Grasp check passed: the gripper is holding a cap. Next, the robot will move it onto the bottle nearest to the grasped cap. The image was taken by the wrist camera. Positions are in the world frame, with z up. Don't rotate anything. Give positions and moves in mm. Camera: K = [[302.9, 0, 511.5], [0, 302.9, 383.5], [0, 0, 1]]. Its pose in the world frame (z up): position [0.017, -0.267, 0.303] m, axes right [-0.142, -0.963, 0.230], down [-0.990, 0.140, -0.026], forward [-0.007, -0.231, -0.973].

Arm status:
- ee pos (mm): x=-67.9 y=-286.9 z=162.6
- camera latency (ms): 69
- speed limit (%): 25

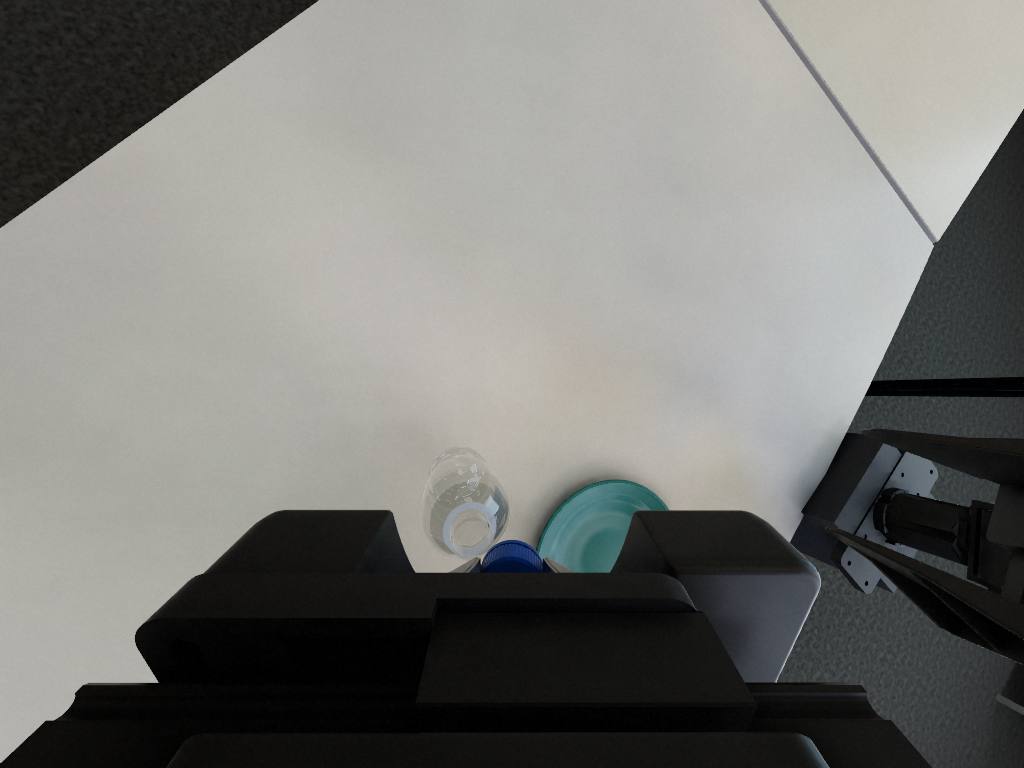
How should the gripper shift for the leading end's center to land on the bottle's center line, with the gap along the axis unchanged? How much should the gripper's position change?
x=5.0 y=15.3 z=0.0
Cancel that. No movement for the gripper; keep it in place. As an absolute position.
x=-67.9 y=-286.9 z=162.6
